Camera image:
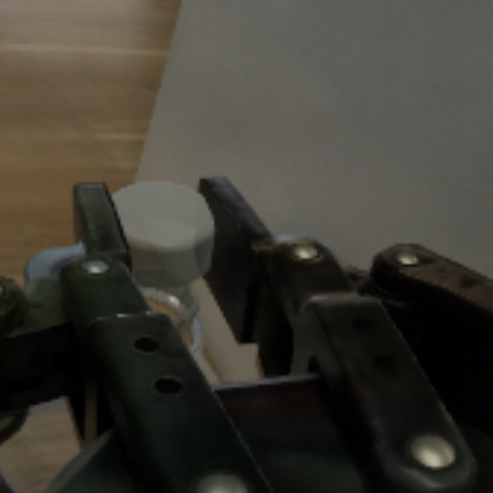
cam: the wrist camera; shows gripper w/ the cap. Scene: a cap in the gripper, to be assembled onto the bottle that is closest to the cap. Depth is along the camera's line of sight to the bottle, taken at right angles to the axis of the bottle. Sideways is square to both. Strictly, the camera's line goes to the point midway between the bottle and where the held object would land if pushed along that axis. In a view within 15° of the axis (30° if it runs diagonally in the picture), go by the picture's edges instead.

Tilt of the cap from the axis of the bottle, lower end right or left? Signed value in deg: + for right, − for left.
10
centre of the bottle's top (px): (159, 292)
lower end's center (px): (156, 251)
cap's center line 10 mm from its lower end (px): (159, 215)
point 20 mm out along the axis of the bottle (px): (182, 226)
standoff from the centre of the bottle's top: 12.1 mm
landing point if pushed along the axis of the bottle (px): (143, 290)
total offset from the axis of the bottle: 4.0 mm
